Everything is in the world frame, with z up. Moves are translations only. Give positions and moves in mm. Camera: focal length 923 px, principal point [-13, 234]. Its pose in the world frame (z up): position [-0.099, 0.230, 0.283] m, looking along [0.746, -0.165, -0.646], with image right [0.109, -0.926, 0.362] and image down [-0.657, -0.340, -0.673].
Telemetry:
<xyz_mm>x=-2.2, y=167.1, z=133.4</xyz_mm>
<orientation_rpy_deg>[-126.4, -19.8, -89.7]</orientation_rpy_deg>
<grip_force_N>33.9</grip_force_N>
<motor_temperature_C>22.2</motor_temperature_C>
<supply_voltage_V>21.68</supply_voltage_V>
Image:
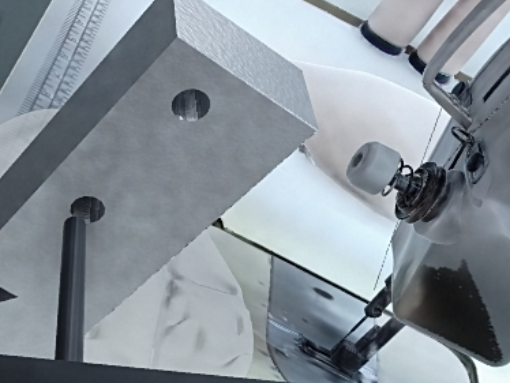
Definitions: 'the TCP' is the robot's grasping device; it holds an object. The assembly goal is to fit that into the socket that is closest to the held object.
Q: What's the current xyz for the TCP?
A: x=-2.2, y=167.1, z=133.4
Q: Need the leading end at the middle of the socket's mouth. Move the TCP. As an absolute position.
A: x=5.4, y=163.9, z=135.2
